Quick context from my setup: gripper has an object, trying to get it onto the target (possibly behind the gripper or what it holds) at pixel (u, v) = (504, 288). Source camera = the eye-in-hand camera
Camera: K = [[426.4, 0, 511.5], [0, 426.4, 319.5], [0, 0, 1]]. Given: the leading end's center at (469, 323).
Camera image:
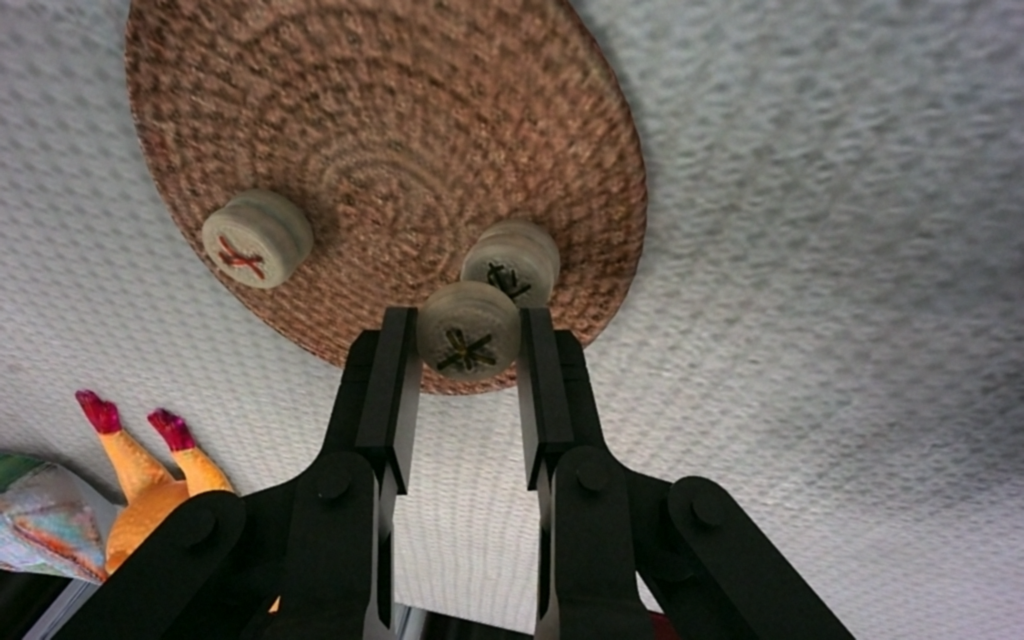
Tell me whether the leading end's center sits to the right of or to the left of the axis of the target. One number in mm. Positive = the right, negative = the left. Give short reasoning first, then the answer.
Leading end at (469, 323), target at (504, 288)
Gap along the axis ≈ 14.2 mm
Pushed straight on, it lands at (482, 290)
Its miss has a component of 20.3 px to the left
Scale that way ≈ 3.59 px/mm
Offset = 20.3 / 3.59 = 5.7 mm
=> -5.7
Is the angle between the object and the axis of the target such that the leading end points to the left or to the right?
Left
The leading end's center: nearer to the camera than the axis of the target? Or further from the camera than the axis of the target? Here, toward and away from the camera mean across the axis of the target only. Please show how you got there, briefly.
Leading end at (469, 323), target at (504, 288)
Gap along the axis ≈ 14.2 mm
Pushed straight on, it lands at (482, 290)
Its miss has a component of 9.5 px further from the camera
Scale that way ≈ 2.79 px/mm
Offset = 9.5 / 2.79 = 3.4 mm
=> Further
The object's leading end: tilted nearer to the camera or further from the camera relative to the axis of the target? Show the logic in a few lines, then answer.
Leading end at (469, 323)
10 mm back along its center line: (469, 346)
If it were straight, that would be at (459, 351)
The difference has a component of 6.4 px nearer to the camera
At about 2.85 px/mm, that's 6.4 / 2.85 = 2.2 mm
Its tail end leans asin(2.2 / 10) = 13° that way, so its leading end points further from the camera
=> Further
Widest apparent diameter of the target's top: 92 px
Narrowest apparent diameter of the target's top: 72 px
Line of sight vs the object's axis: 32 deg
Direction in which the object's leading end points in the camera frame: [-0.07, -0.52, 0.85]
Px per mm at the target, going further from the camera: 2.8
